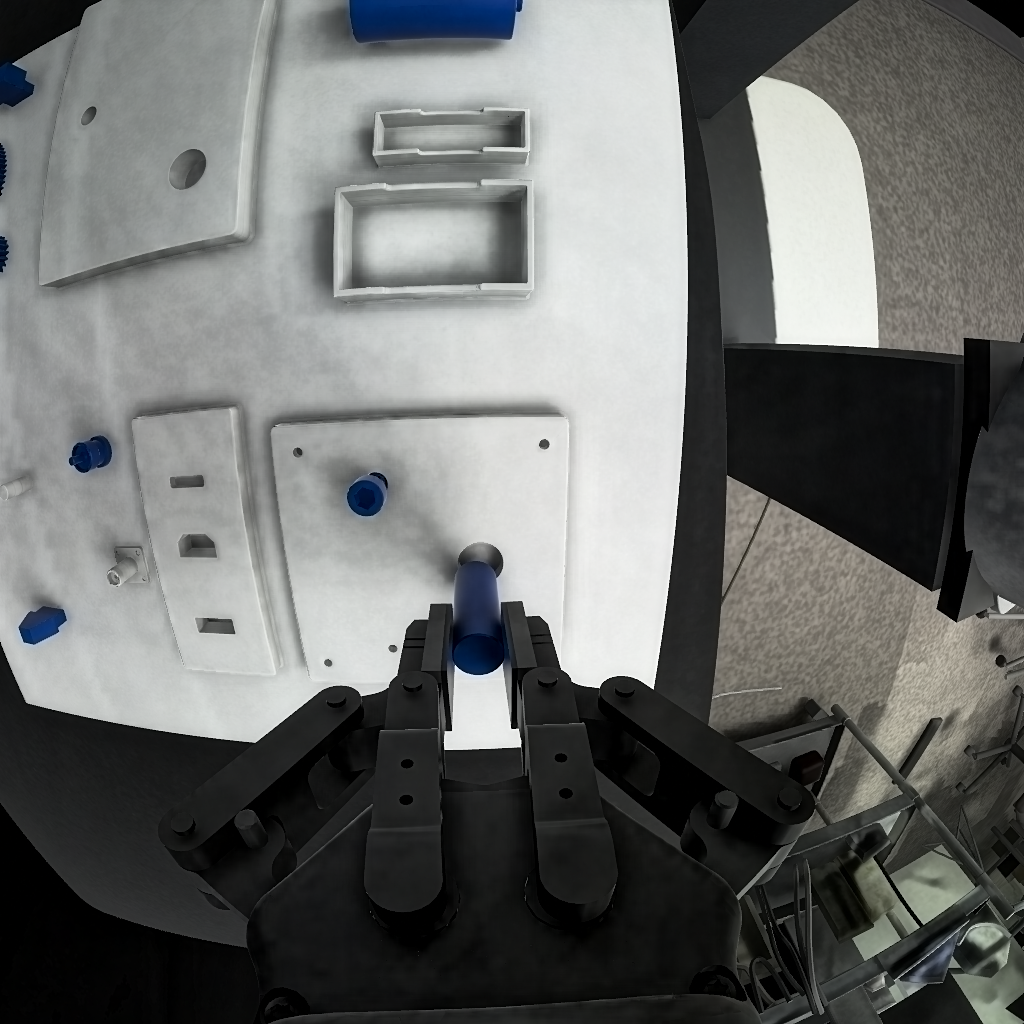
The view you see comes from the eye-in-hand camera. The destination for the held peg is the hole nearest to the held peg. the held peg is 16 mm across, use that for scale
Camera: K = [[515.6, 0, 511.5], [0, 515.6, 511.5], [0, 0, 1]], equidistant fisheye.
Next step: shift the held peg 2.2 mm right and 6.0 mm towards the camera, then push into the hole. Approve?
No. Tilt the held peg's tail end 4° towards the camera, pivoting on its leading end. Then make that move, and push it straight in.
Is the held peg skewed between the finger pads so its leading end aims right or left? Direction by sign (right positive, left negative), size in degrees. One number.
0
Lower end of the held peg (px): (475, 579)
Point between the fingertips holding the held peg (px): (477, 639)
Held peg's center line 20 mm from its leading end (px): (476, 606)
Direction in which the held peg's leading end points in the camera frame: [-0.08, -0.36, 0.93]
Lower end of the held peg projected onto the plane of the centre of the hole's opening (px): (475, 578)
